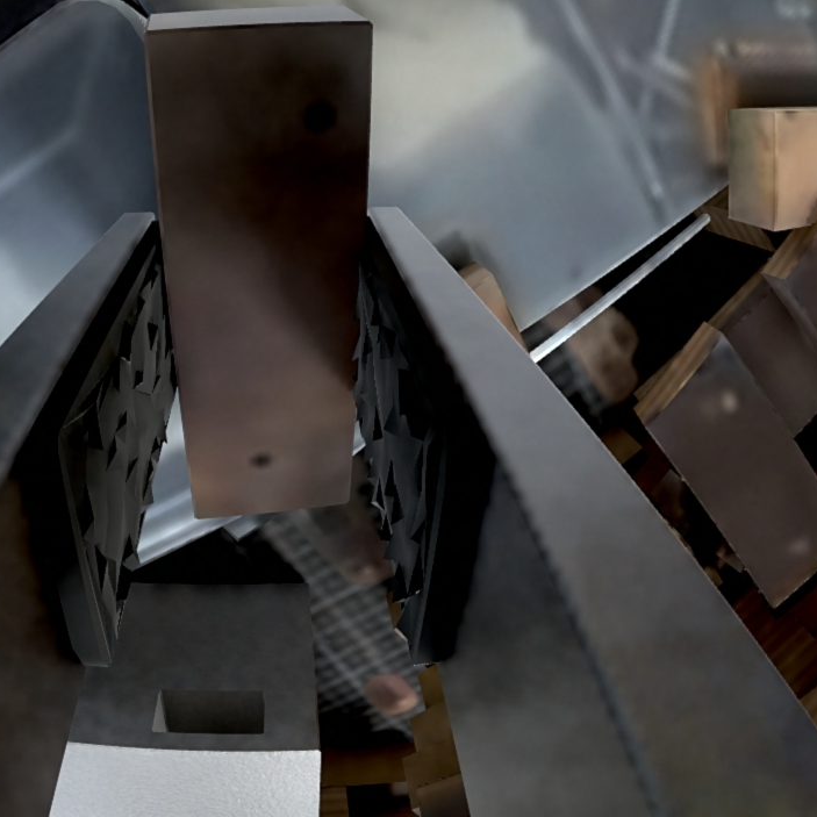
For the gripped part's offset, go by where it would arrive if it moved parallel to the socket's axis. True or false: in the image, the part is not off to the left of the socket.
True
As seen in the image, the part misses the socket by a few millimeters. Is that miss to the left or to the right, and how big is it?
To the right, 13 mm
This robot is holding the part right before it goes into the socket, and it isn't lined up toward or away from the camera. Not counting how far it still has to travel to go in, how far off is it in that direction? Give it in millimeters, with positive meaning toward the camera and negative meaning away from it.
+17 mm
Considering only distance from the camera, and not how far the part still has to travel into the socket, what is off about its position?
It is too close to the camera
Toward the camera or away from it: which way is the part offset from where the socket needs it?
Toward
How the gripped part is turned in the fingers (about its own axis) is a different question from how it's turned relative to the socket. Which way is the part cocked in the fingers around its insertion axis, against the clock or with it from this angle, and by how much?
Against the clock, 7°
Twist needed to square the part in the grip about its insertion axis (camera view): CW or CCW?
CW
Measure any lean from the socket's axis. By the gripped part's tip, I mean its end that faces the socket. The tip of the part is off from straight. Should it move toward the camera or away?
toward
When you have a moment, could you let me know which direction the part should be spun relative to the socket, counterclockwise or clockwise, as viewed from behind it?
Clockwise
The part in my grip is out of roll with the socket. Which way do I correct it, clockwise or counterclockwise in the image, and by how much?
Clockwise, by 7°.
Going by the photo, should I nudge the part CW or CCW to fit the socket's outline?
Nudge it 7° CW.
